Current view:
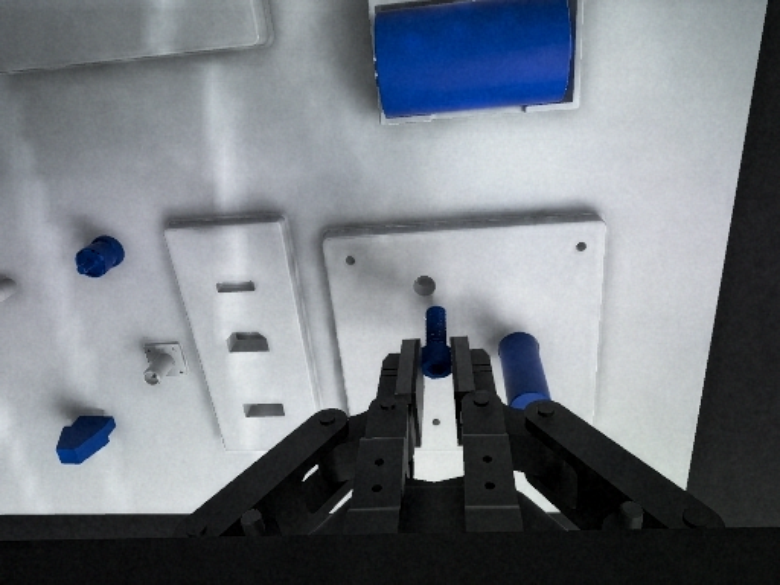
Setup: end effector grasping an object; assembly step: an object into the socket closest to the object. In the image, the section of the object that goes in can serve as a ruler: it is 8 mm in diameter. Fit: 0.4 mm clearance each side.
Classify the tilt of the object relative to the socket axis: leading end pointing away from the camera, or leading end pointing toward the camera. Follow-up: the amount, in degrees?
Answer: Toward, 21°
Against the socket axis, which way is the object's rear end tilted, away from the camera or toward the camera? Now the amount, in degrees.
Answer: Away, 21°
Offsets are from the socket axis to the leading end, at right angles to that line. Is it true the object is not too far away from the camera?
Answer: No
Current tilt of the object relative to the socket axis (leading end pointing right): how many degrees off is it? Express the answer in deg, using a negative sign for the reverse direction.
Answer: -3
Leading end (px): (435, 311)
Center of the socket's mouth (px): (424, 286)
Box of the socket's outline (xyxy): [413, 276, 435, 295]
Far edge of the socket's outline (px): (423, 296)
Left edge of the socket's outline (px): (413, 285)
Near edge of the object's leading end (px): (436, 305)
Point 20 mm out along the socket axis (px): (422, 309)
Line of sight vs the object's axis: 49°
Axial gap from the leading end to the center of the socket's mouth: 6 mm
